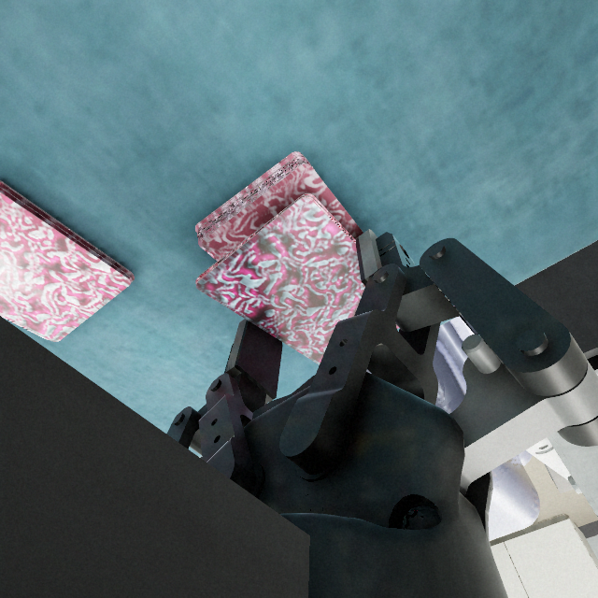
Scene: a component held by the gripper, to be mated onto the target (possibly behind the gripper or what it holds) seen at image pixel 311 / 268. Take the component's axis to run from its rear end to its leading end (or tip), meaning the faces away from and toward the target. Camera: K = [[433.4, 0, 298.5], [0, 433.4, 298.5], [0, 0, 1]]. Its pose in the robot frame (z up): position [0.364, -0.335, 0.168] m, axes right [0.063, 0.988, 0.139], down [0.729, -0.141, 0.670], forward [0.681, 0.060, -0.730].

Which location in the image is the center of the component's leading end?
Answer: (318, 296)
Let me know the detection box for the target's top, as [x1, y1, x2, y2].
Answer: [195, 159, 408, 344]
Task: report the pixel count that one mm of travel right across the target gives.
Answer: 2.1
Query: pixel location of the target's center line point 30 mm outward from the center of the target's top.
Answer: (322, 312)
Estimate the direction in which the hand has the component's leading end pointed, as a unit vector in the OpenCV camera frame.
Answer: [-0.15, -0.71, 0.69]
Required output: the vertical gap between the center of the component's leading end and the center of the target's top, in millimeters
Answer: 21 mm
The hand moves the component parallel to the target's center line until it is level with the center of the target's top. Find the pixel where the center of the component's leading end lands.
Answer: (310, 267)
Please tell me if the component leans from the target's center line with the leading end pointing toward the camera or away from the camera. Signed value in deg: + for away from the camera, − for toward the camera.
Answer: -3.0
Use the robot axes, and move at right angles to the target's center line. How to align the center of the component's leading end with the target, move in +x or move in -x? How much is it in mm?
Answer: +x, 1 mm
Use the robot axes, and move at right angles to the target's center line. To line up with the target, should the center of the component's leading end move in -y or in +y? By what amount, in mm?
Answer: 0 mm
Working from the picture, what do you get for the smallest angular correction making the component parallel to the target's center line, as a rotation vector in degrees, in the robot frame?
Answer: [0, -3, 0]
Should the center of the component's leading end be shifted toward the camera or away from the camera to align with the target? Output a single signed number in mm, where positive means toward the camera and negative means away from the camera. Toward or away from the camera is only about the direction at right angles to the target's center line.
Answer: -1
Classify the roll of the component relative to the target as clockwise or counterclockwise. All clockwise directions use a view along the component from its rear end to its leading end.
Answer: Counterclockwise
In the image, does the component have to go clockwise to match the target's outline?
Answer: Yes.
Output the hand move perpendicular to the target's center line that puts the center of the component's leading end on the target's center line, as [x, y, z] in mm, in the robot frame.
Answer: [0.5, 0.3, 0.0]
